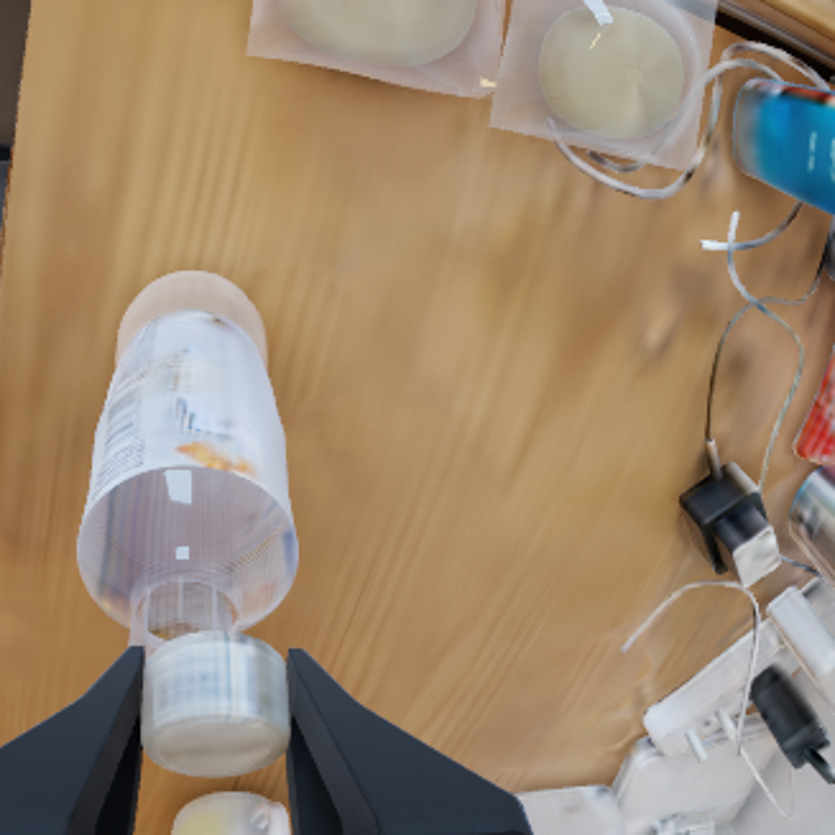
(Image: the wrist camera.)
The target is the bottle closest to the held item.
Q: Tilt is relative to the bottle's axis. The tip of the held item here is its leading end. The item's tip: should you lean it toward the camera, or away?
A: away
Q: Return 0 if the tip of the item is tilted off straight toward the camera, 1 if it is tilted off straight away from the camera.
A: 0
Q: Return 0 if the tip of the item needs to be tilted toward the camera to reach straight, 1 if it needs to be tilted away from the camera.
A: 1
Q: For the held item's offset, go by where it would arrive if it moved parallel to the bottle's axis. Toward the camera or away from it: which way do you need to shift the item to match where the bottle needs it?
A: Away
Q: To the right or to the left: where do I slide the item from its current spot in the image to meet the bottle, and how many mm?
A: To the left, 7.3 mm
